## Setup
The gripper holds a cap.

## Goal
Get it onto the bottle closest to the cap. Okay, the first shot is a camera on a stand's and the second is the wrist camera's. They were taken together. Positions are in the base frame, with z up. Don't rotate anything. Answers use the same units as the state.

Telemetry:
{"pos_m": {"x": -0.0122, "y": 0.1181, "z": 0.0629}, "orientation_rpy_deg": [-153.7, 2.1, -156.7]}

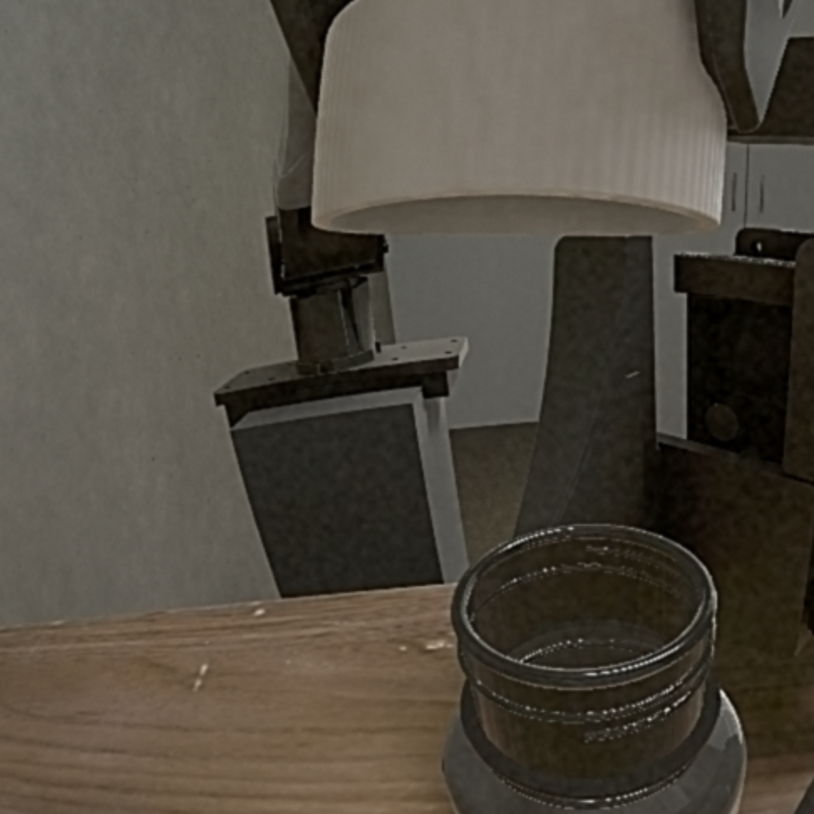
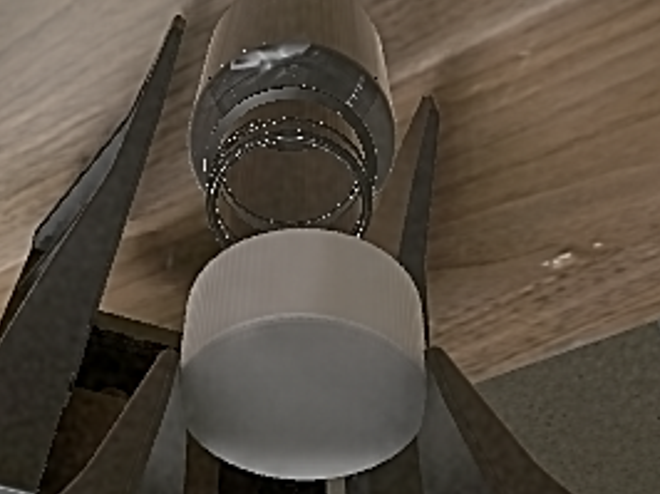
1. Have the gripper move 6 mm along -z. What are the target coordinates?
{"x": -0.0122, "y": 0.1181, "z": 0.0569}

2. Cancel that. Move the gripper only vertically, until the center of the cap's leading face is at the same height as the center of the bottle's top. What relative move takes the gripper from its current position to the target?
{"x": 0.0000, "y": 0.0000, "z": -0.0433}
